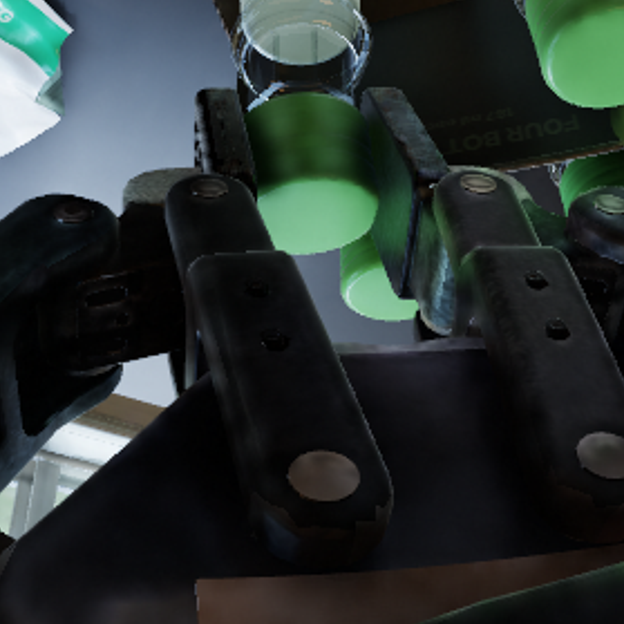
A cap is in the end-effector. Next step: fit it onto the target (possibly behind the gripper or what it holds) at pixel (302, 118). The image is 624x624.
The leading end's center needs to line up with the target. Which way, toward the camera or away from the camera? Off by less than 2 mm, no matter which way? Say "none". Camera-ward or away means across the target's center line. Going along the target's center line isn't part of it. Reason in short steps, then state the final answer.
Leading end at (299, 136), target at (302, 118)
Gap along the axis ≈ 4.5 mm
Pushed straight on, it lands at (299, 118)
Its miss has a component of 0.2 px away from the camera
Scale that way ≈ 3.83 px/mm
Offset = 0.2 / 3.83 = 0.1 mm
=> none
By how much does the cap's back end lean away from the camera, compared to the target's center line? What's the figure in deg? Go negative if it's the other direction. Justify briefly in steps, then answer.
If it were straight, the cap would be seen about 47° from end-on
It's seen about 52° from end-on
Its back end leans 52 - 47 = 5° away from the camera, so its leading end points toward the camera
=> 5
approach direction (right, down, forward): [0.09, -0.73, 0.68]
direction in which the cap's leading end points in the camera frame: [-0.01, -0.79, 0.62]
